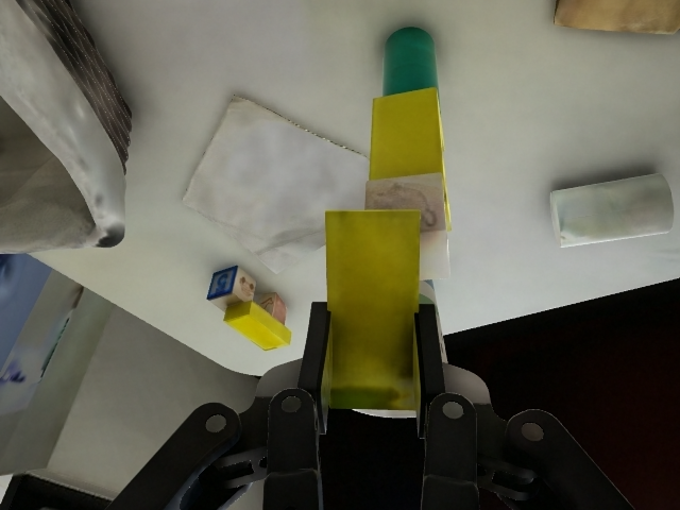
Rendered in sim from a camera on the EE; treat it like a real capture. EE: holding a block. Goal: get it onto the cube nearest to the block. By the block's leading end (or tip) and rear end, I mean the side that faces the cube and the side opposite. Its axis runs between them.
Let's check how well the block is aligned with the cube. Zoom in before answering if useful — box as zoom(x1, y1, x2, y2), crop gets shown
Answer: zoom(180, 140, 450, 410)
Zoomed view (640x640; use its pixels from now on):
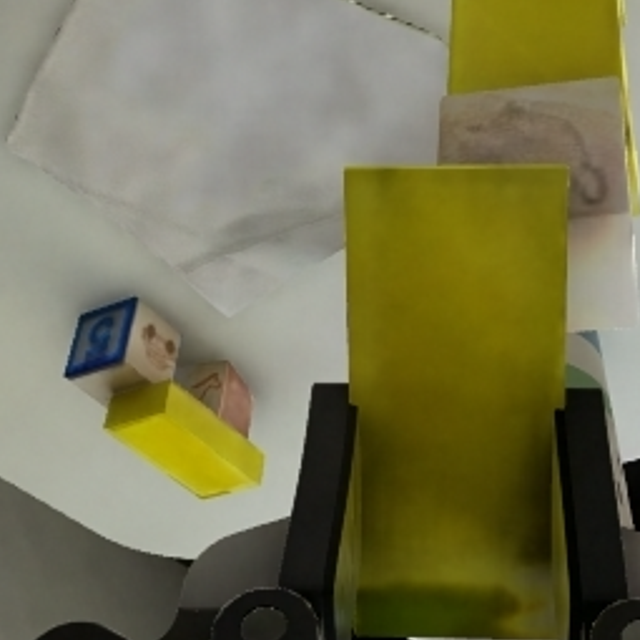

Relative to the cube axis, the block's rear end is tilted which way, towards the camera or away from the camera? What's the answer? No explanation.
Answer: Towards

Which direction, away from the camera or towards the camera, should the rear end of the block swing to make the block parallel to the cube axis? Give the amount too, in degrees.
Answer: Away, 14 degrees

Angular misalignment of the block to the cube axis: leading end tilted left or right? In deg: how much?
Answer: Left, 1 degree

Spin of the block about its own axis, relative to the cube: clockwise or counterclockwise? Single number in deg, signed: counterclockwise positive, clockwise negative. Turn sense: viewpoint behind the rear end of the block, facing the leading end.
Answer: -9

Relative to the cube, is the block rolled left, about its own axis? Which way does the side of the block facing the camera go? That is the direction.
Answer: No

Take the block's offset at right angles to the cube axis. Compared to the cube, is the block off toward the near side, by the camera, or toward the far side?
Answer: Toward the near side, 2 mm.

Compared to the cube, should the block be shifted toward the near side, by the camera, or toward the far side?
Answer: Toward the far side, 2 mm.

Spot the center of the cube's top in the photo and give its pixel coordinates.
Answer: (541, 281)

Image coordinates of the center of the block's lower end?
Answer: (457, 340)

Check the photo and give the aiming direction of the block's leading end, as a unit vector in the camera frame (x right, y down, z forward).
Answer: [0.07, -0.61, 0.79]

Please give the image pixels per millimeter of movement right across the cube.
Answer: 6.6

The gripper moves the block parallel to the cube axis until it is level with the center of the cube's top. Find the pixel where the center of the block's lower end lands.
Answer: (460, 271)

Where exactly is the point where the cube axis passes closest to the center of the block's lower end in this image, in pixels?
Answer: (542, 351)
